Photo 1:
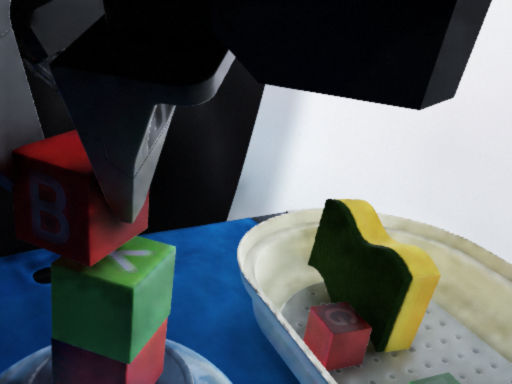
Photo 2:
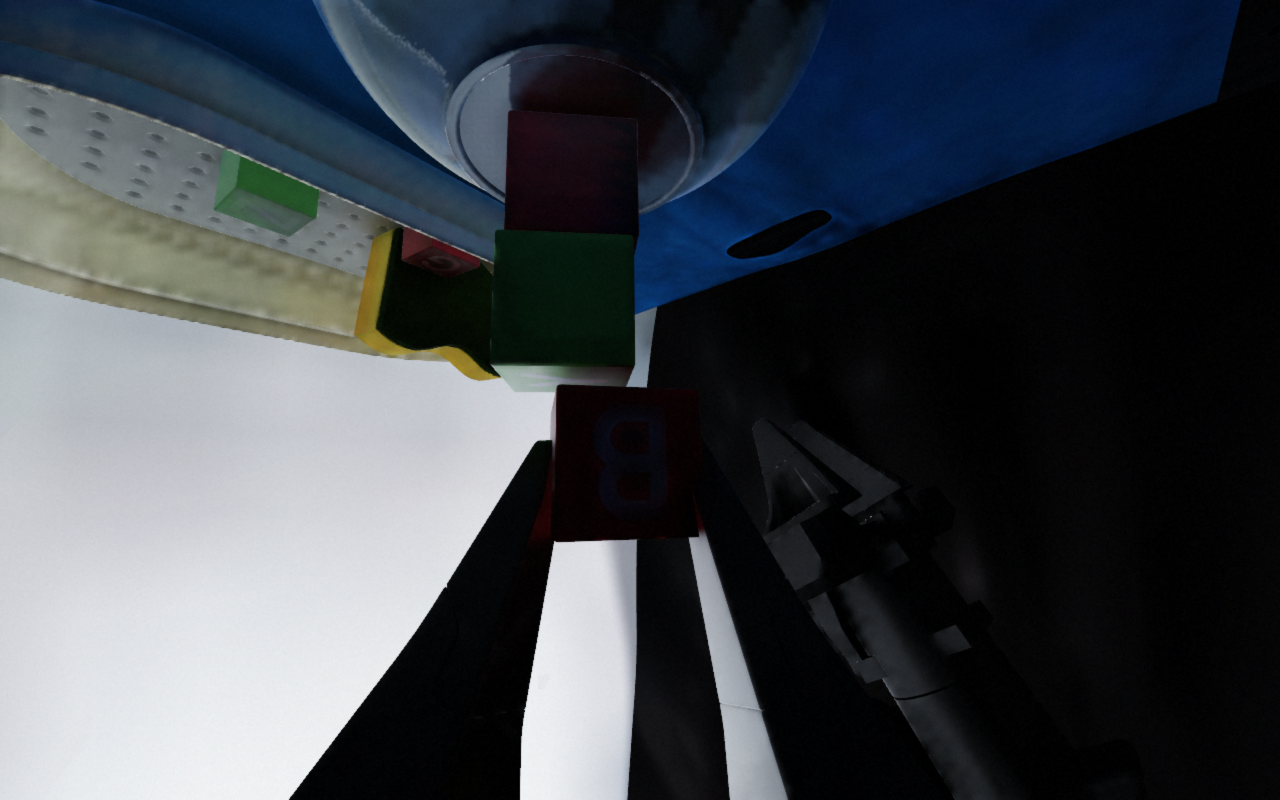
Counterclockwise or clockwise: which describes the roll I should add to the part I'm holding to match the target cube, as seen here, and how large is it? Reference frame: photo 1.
Counterclockwise, 7°.

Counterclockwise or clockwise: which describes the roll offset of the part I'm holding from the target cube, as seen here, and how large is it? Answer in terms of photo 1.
Clockwise, 7°.

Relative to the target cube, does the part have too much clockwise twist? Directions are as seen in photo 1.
Yes.

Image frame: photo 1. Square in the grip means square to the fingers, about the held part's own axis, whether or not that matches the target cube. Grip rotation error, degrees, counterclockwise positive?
-12°

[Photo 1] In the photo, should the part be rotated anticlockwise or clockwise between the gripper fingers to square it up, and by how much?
It should be rotated 12° anticlockwise between the fingers.

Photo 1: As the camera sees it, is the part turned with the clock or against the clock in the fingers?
with

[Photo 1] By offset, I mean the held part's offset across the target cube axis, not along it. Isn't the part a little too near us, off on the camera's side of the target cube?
No

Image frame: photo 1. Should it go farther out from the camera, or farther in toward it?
Farther in toward the camera, 5.6 mm.

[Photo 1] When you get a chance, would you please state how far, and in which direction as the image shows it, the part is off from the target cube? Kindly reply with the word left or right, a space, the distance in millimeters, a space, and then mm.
left 10.4 mm

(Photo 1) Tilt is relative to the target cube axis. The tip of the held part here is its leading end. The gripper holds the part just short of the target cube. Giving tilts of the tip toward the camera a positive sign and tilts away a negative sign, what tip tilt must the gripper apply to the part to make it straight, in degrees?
+2°

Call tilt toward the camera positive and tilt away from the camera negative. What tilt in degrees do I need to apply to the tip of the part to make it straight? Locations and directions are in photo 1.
+2°
